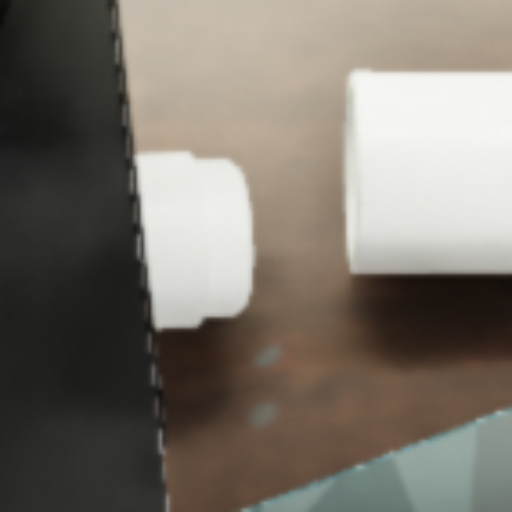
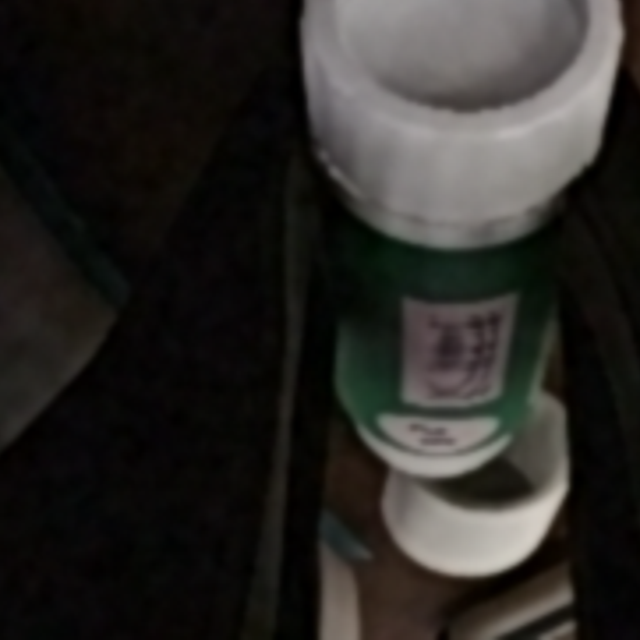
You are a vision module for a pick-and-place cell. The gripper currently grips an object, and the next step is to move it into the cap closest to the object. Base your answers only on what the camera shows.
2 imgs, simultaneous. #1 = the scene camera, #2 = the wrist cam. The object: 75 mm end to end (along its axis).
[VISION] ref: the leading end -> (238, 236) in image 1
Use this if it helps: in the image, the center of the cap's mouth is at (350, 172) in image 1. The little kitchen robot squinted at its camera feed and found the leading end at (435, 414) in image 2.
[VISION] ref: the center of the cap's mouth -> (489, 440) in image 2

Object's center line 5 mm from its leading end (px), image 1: (186, 239)
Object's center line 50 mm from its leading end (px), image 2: (449, 203)
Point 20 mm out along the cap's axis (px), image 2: (517, 357)
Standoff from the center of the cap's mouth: 10.9 mm
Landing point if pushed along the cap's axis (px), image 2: (423, 456)
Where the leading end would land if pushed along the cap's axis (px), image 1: (353, 236)
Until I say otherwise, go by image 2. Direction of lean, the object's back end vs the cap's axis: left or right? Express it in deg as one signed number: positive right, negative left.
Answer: -3
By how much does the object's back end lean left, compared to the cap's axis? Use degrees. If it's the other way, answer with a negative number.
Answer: 3
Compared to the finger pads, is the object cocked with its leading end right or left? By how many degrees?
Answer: Left, 1°
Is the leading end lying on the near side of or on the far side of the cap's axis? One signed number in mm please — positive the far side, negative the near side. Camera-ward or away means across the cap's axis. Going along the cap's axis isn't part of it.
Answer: -4.2
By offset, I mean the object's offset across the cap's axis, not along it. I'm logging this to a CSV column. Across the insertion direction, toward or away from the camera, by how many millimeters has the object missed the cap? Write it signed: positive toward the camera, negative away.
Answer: 4.2
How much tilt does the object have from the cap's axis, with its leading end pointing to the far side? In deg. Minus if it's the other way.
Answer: 10
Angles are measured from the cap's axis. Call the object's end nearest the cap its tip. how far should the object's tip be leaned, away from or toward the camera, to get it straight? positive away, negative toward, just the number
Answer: -10°
